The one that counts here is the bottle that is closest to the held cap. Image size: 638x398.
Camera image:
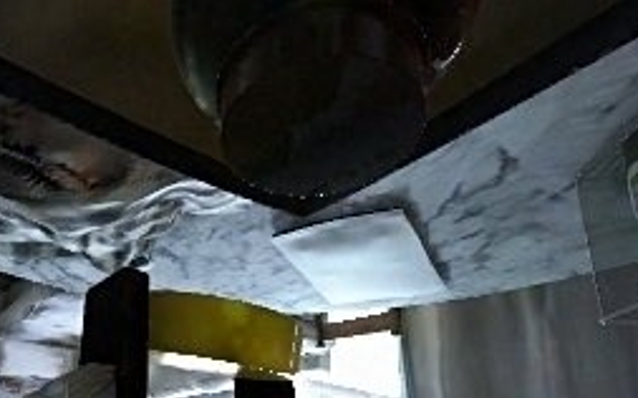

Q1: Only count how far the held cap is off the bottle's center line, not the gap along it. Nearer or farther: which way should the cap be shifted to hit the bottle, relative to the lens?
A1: Nearer
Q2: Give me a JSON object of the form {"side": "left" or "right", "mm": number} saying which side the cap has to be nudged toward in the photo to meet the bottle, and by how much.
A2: {"side": "right", "mm": 29}
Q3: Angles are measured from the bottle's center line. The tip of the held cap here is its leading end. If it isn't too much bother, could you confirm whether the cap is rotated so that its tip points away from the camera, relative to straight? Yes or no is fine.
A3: No
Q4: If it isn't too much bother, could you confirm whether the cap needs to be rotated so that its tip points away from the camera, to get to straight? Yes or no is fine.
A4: Yes
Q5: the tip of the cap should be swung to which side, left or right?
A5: left
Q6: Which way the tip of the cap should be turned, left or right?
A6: It should be turned to the left.
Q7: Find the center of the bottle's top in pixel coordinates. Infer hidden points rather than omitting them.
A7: (316, 143)
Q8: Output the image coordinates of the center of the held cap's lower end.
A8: (208, 317)
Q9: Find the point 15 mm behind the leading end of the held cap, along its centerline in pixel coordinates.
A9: (200, 365)
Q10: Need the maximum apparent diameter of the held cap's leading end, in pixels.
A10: 190 px
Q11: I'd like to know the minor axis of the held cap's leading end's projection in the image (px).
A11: 38 px
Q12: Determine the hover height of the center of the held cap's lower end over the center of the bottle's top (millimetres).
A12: 39 mm
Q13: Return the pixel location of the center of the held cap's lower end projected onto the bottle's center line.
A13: (320, 282)
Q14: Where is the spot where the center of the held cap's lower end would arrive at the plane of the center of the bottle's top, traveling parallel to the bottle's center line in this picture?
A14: (215, 206)
